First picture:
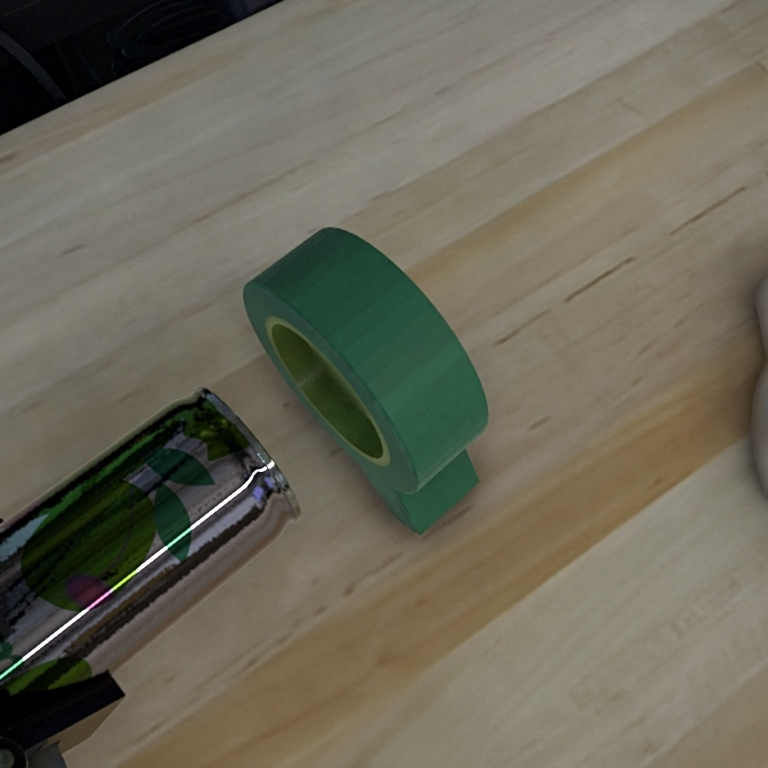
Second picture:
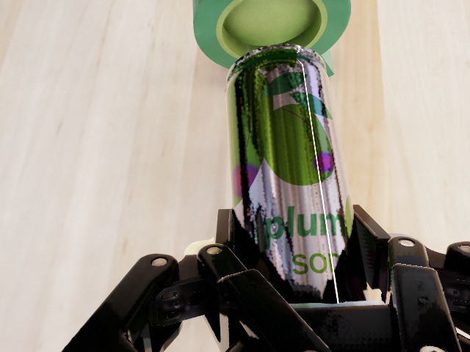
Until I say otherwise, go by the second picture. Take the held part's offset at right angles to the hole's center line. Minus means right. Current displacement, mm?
0.7 mm
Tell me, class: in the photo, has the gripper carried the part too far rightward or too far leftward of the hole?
It has carried it too far leftward.
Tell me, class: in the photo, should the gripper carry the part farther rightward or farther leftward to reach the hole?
It should carry it farther rightward.
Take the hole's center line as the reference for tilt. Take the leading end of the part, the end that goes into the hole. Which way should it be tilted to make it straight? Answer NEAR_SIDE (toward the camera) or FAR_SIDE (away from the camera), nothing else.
NEAR_SIDE
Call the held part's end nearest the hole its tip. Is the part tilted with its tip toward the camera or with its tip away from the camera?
It's tilted 3° with its tip away from the camera.
